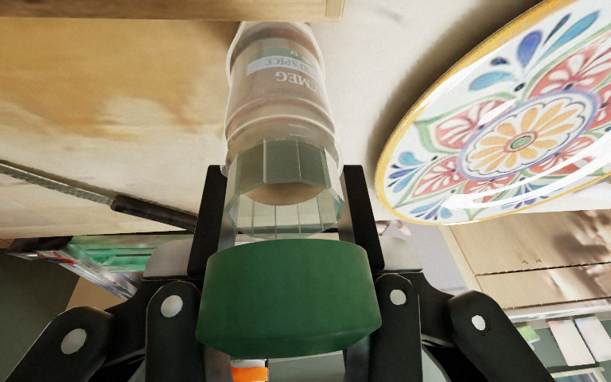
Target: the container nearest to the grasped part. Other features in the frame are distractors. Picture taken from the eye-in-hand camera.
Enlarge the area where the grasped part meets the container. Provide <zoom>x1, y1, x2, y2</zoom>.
<zoom>140, 60, 450, 370</zoom>
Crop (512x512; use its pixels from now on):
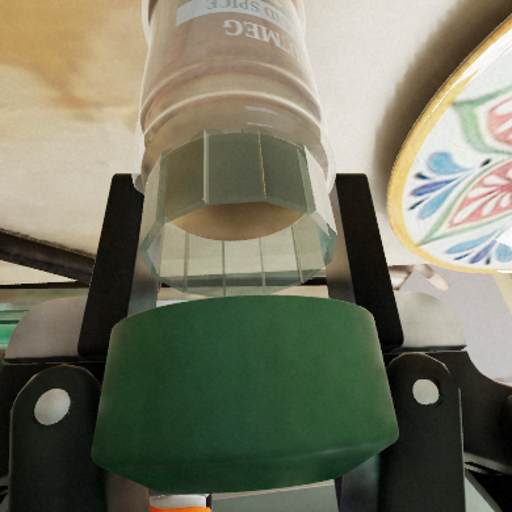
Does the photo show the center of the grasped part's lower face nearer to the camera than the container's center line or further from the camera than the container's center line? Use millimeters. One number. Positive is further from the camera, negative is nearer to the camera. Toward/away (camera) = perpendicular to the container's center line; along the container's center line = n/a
0.0
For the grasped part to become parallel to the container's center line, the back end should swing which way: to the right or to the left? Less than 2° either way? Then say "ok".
ok
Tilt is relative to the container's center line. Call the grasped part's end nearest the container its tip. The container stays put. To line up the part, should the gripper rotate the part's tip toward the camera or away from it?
Rotate the tip 8° away from the camera.
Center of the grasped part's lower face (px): (246, 331)
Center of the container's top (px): (240, 256)
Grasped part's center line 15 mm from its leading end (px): (249, 439)
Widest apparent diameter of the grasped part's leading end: 263 px
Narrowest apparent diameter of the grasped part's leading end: 58 px
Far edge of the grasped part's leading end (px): (247, 352)
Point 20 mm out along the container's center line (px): (247, 373)
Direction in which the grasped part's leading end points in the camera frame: [-0.06, -0.88, 0.46]
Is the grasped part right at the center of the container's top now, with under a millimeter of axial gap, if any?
No
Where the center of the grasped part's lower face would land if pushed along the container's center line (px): (241, 256)
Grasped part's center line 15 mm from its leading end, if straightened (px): (252, 438)
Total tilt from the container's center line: 9°
